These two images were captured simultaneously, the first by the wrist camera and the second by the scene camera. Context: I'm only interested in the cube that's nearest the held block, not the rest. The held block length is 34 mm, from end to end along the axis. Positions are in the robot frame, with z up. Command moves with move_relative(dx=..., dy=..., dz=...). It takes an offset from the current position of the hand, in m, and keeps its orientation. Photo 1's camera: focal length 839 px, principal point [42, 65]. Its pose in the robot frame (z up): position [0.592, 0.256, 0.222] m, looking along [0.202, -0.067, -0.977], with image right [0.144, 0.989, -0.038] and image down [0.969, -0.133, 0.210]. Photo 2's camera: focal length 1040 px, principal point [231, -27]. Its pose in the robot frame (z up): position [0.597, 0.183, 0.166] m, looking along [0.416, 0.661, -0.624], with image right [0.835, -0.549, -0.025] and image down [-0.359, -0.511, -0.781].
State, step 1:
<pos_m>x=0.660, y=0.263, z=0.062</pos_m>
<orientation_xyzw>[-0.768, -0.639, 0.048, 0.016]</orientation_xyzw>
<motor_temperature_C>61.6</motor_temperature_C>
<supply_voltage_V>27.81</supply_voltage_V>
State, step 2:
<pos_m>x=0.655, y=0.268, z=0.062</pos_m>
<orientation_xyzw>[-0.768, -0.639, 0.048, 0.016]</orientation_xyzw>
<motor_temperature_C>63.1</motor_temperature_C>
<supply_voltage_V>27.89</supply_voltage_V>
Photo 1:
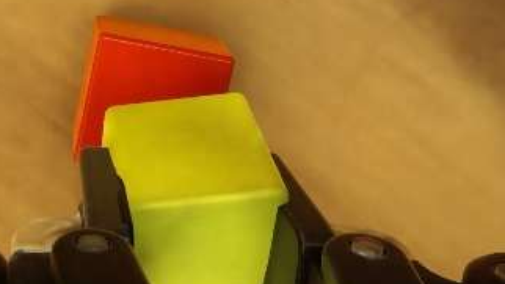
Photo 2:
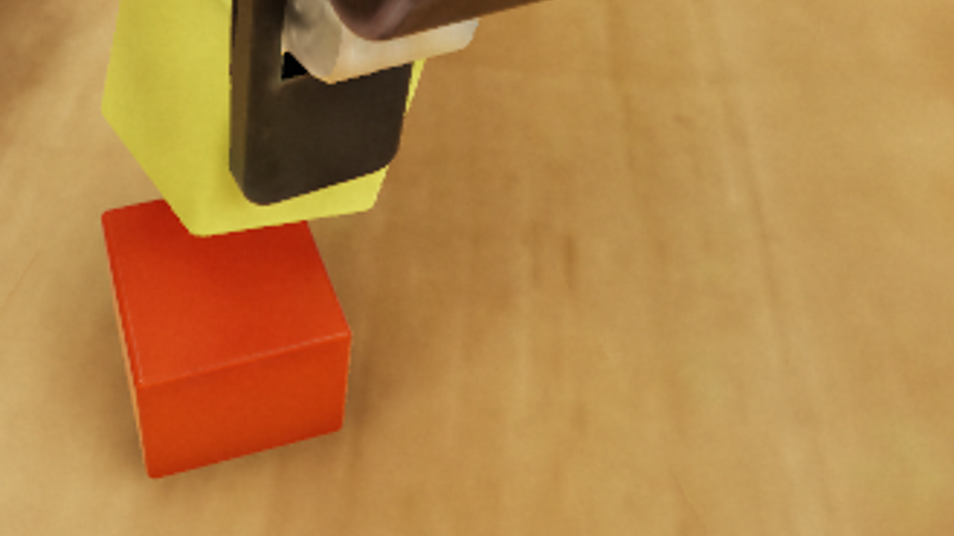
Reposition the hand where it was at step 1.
move_relative(dx=0.005, dy=-0.005, dz=0.000)

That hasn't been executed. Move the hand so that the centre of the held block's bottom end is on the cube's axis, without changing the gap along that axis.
move_relative(dx=-0.004, dy=0.000, dz=0.000)

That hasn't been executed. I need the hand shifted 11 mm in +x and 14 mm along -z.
move_relative(dx=0.011, dy=0.000, dz=-0.014)
